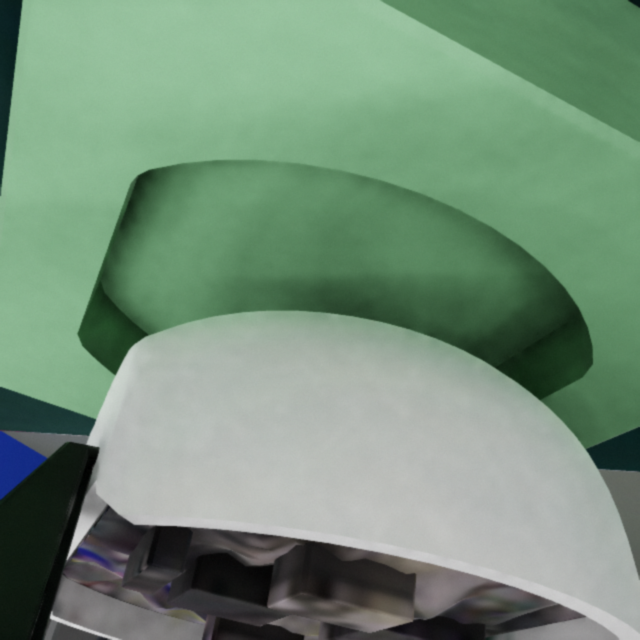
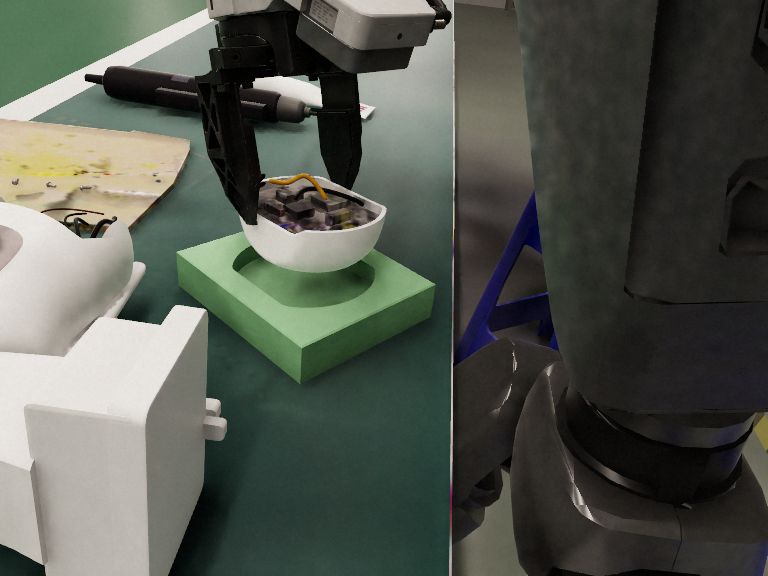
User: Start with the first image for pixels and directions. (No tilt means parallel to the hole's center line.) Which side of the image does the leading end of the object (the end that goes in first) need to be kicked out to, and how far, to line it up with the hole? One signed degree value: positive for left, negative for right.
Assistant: -3°
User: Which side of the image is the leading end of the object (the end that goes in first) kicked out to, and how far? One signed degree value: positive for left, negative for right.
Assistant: 3°
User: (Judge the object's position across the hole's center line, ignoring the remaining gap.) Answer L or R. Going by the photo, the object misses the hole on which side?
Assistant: R
